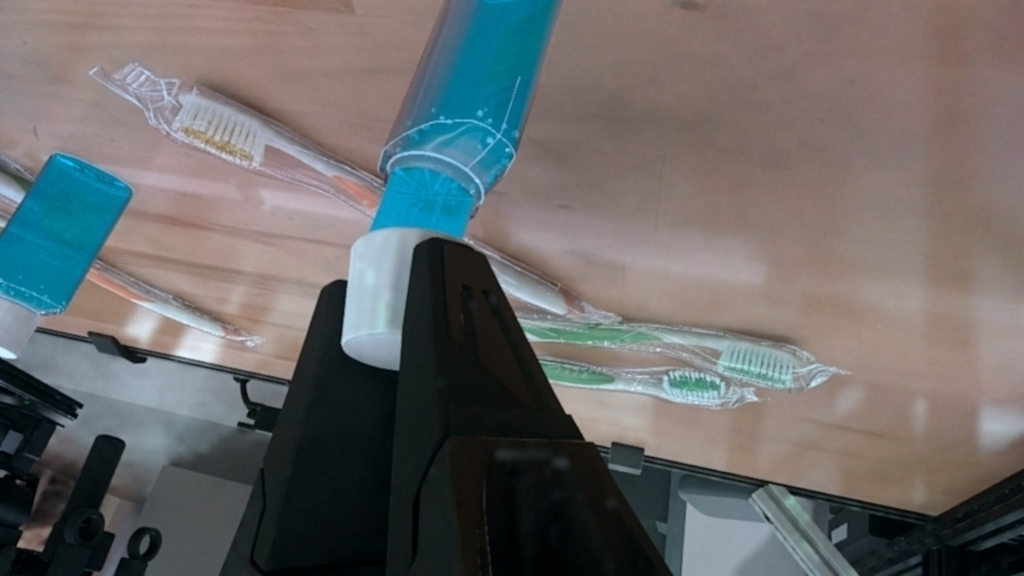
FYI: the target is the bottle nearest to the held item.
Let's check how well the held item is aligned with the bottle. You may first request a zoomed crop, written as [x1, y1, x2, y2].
[330, 110, 570, 350]
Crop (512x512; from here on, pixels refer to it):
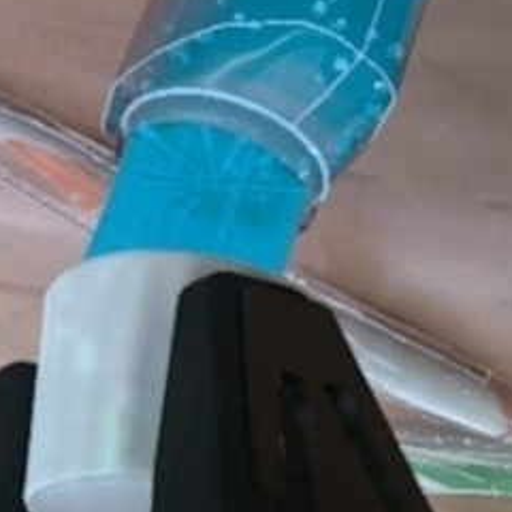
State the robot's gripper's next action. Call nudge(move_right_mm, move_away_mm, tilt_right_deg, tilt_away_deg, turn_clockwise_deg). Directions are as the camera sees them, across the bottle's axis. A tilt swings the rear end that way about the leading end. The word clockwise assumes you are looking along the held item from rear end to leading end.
nudge(-1.3, 9.5, -12, -1, 0)
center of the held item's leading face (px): [185, 312]
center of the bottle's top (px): [172, 303]
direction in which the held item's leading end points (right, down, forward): [0.04, -0.92, 0.38]
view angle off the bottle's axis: 64 deg
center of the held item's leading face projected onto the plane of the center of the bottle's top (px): [203, 261]
